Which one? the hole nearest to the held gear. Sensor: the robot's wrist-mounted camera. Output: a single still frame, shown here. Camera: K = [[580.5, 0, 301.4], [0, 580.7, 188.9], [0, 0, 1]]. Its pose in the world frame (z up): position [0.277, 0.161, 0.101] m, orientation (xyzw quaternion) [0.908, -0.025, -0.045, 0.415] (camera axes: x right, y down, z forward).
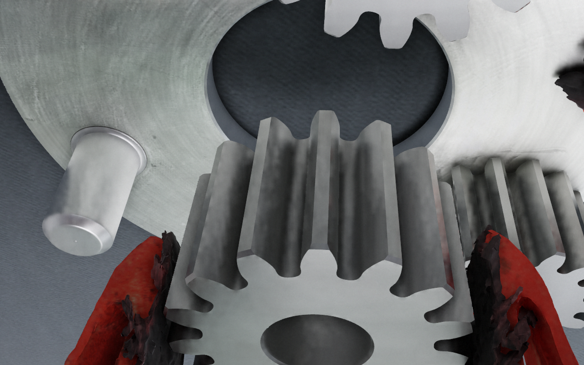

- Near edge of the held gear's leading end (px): [327, 108]

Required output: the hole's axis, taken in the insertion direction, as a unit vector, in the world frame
[0.00, 0.00, -1.00]
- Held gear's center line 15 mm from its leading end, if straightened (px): [319, 287]
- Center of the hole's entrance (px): [327, 102]

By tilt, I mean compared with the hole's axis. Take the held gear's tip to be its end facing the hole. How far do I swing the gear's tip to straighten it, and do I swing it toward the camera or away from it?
5°, toward the camera
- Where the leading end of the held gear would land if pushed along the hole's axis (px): [328, 89]

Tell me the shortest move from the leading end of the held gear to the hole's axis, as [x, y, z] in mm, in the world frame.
[-0.4, -3.3, 0.0]

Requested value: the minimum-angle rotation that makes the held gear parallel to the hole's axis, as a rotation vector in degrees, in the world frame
[5, -1, 0]
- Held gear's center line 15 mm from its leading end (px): [319, 283]

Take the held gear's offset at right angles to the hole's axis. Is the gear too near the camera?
Yes
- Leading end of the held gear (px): [322, 210]
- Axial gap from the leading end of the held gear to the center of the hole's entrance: 31 mm

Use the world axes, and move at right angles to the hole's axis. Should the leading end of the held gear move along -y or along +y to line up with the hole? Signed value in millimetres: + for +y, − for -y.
-3
